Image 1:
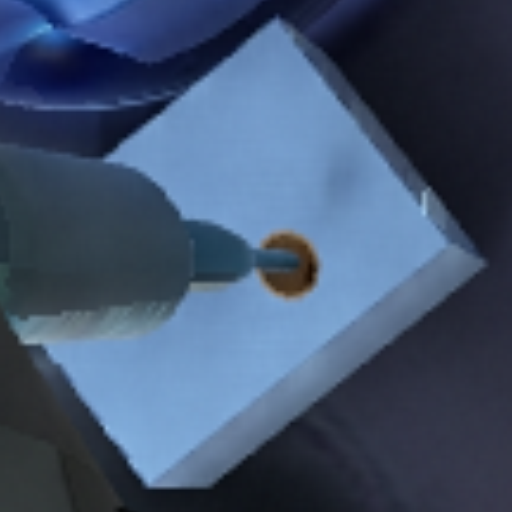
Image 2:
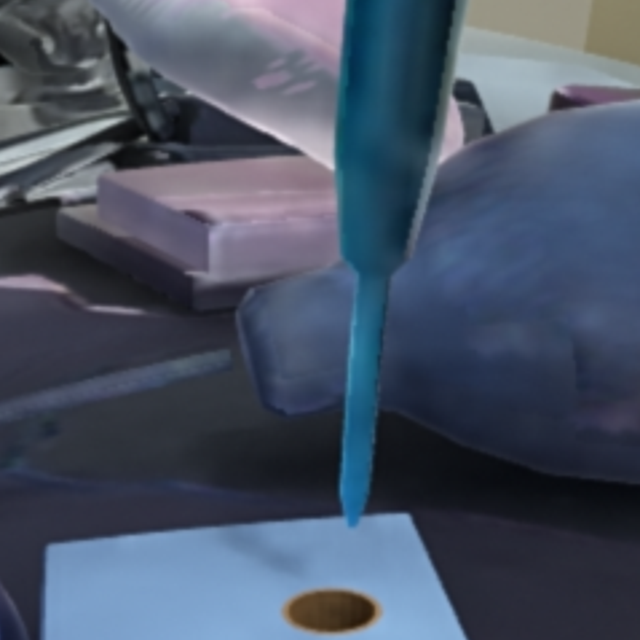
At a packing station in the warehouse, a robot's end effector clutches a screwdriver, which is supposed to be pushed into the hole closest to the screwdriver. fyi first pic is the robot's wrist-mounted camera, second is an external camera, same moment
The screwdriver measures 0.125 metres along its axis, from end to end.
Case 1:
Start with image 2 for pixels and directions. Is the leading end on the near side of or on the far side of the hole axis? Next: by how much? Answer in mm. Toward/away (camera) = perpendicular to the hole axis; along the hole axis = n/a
far side, 1.8 mm

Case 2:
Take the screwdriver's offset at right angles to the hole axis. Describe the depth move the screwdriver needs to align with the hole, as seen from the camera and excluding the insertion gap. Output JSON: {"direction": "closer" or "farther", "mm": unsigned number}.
{"direction": "closer", "mm": 1.8}

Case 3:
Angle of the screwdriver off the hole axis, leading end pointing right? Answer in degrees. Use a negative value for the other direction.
-1

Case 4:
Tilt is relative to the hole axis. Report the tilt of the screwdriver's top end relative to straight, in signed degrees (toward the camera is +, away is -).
+6°

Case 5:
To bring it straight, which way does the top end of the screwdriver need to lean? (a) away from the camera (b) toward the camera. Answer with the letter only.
a
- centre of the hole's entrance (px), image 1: (287, 264)
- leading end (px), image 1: (298, 261)
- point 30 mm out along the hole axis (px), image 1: (211, 237)
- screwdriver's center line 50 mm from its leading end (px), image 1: (96, 249)
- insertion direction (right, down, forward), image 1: [0.13, 0.06, 0.99]
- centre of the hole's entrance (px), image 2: (331, 610)
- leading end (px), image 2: (352, 525)
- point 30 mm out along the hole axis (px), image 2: (360, 154)
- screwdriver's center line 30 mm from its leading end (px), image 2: (396, 68)
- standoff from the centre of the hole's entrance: 5.4 mm
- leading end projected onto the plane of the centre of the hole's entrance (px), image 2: (348, 596)
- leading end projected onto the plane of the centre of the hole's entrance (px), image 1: (310, 266)

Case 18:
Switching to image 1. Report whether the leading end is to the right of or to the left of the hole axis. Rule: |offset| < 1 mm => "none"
right
